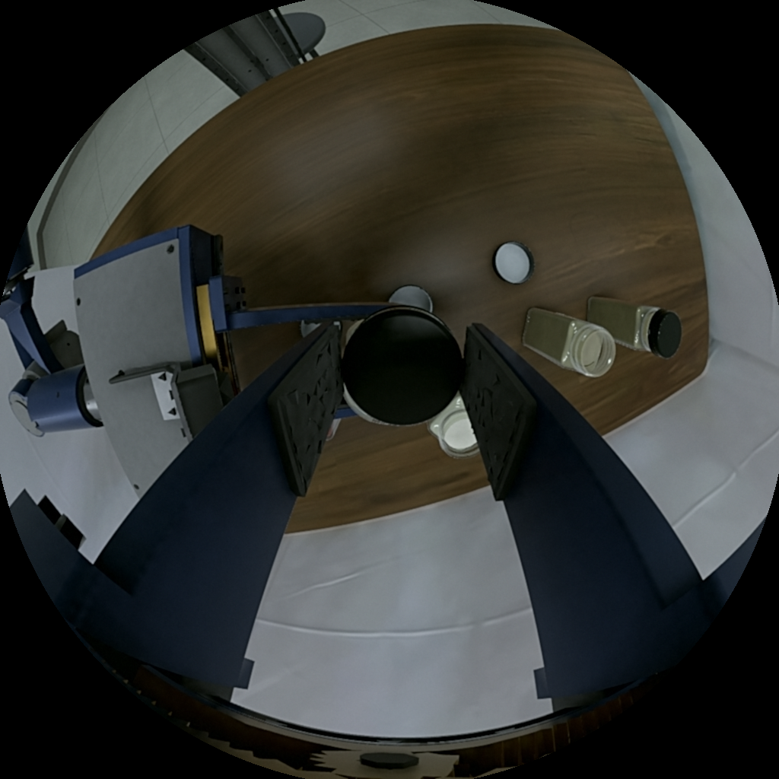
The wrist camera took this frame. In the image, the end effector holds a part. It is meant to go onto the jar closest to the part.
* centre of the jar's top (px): [386, 384]
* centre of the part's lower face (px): [402, 361]
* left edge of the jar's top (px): [340, 379]
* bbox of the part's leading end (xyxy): [347, 305, 459, 413]
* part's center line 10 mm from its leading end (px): [402, 369]
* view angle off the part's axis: 14.7°
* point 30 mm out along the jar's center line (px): [379, 421]
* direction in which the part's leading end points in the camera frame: [0.06, -0.35, 0.94]
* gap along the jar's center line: 3 mm
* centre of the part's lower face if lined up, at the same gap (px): [385, 387]
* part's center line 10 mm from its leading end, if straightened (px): [402, 370]
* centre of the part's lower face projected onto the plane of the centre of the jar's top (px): [402, 359]

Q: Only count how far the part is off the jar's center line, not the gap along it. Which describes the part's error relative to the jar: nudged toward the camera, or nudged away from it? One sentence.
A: It's nudged toward the camera.

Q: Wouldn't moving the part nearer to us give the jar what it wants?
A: No
